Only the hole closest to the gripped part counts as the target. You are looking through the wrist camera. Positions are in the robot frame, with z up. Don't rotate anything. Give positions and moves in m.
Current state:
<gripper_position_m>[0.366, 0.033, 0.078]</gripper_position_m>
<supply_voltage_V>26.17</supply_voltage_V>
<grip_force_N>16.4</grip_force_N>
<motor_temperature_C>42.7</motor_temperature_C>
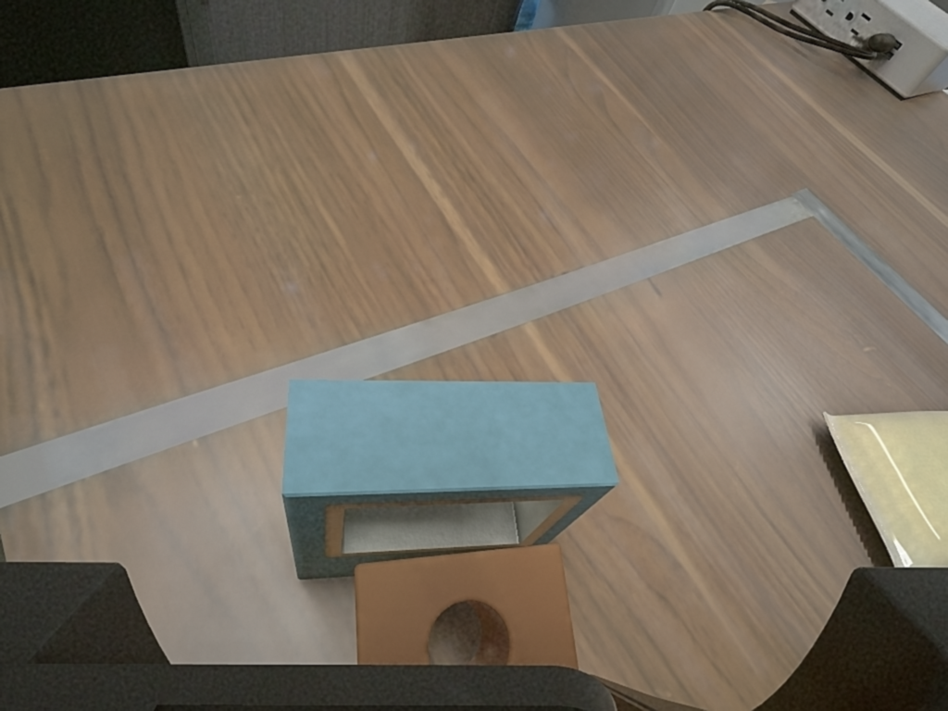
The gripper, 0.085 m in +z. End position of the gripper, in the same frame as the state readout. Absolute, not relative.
[0.366, 0.033, 0.163]
